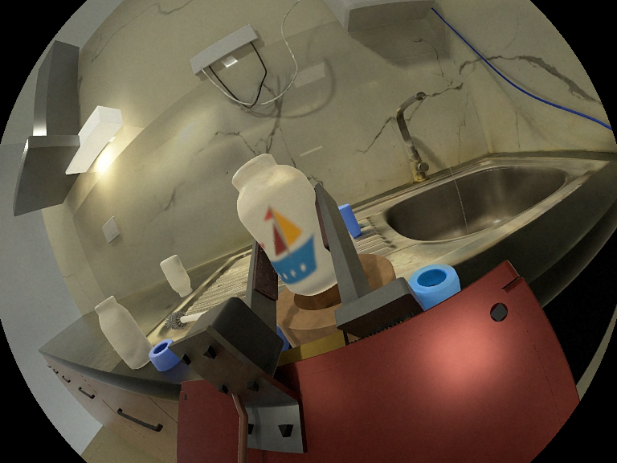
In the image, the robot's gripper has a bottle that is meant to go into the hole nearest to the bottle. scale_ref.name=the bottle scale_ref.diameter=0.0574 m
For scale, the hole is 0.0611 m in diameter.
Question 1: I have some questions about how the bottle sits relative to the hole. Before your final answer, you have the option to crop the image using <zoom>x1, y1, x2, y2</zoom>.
<zoom>180, 70, 510, 400</zoom>
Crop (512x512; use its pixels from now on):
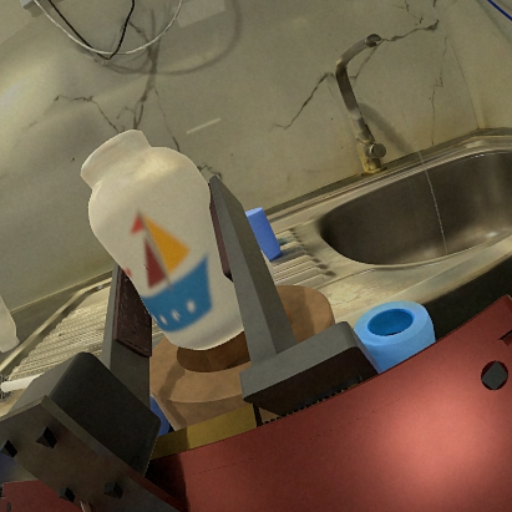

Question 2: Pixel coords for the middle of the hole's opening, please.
(233, 332)

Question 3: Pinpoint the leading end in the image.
(233, 319)

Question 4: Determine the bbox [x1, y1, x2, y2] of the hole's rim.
[176, 300, 293, 372]

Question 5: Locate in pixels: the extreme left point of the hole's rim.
(176, 356)

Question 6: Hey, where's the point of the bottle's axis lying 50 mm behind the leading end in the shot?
(168, 231)

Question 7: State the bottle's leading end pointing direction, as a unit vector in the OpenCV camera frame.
[0.59, 0.80, 0.12]

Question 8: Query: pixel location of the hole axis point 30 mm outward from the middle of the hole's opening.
(210, 279)

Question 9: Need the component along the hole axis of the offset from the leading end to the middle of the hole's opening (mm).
9.9 mm

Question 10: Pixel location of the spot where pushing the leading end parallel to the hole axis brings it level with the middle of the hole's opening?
(241, 336)

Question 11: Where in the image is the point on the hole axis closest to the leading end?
(225, 316)

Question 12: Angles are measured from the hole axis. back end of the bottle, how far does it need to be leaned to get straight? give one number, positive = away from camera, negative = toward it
-4.6°

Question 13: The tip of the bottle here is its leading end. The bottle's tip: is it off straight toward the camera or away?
Toward, by 4.6°.

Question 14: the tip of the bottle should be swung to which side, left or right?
left

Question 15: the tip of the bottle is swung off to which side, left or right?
right

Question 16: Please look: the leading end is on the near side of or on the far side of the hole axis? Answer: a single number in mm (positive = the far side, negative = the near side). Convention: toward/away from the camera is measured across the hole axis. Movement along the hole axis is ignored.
-7.2

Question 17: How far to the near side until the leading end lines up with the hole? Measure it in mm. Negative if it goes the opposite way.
-7.2

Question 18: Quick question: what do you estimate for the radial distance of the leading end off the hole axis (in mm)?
7.7 mm
